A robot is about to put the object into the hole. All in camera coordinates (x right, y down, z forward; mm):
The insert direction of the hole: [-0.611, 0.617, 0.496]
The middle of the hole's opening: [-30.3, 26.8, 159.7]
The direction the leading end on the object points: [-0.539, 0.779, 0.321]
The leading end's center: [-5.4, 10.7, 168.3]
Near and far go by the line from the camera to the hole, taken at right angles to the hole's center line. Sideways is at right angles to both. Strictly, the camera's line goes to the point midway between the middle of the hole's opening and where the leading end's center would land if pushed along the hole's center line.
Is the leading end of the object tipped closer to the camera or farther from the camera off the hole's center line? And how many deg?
closer, 10.8°
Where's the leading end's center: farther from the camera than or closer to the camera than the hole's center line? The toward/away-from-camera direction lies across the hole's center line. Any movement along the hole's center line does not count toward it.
farther
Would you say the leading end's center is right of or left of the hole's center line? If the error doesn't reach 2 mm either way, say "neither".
right
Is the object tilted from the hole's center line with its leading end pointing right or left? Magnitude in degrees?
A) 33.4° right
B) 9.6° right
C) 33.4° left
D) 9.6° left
B
